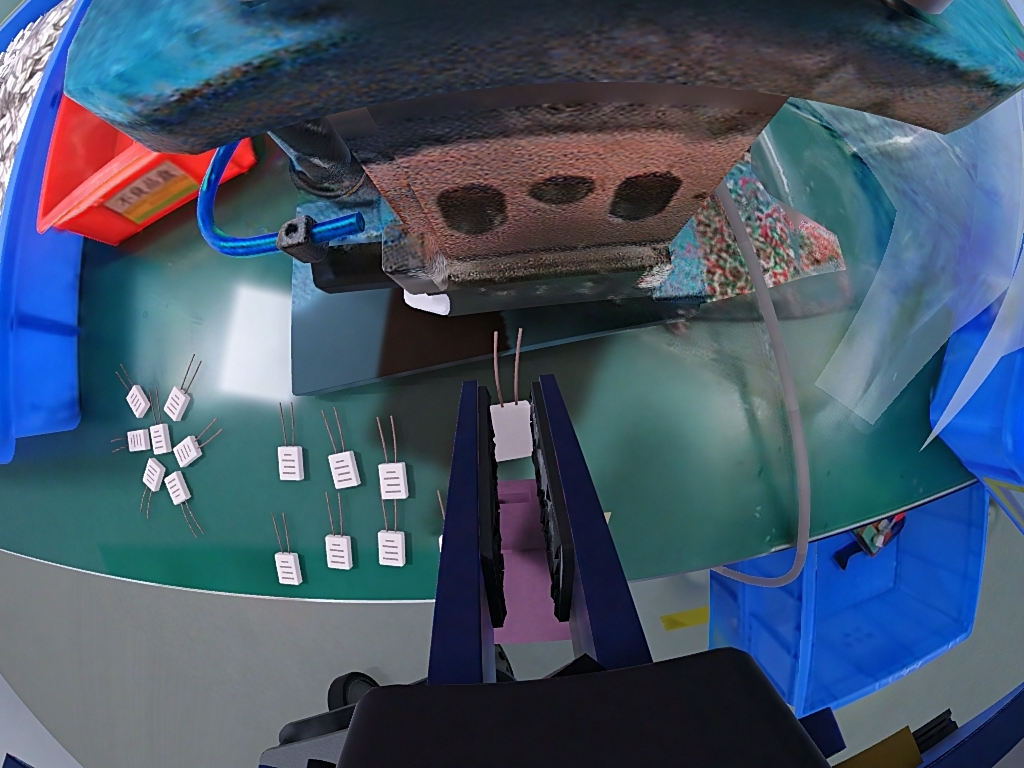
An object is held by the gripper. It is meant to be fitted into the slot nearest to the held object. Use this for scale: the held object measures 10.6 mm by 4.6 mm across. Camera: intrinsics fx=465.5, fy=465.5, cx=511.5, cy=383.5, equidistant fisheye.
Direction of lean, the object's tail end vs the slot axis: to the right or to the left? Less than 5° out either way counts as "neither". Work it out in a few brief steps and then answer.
Leading end at (513, 455)
30 mm back along its center line: (504, 347)
If it were straight, that would be at (503, 346)
The difference has a component of 1.2 px to the right
At about 4.1 px/mm, that's 1.2 / 4.1 = 0.3 mm
Its tail end leans asin(0.3 / 30) = 1° that way, so its leading end points to the left
Answer: neither
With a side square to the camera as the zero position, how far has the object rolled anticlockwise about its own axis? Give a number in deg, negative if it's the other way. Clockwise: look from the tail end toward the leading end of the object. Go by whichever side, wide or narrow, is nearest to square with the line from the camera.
10
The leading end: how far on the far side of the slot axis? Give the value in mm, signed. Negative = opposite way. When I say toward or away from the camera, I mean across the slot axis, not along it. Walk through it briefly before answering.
Leading end at (513, 455), slot at (511, 498)
Gap along the axis ≈ 16.6 mm
Pushed straight in, it lands at (518, 506)
Its miss has a component of 8.9 px nearer to the camera
Scale that way ≈ 1.91 px/mm
Offset = 8.9 / 1.91 = 4.7 mm
Answer: -4.7
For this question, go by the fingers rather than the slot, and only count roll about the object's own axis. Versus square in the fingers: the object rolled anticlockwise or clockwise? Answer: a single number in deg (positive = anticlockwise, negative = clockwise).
10
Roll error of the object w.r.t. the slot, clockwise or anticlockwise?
Anticlockwise
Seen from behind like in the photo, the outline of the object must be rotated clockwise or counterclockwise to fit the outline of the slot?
clockwise
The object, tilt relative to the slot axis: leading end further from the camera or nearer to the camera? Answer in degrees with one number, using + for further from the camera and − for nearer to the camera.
1
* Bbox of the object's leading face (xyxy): [492, 448, 534, 462]
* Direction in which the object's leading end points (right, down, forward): [0.07, 0.93, 0.35]
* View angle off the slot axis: 57°
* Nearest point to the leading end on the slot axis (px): (506, 448)
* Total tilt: 1°
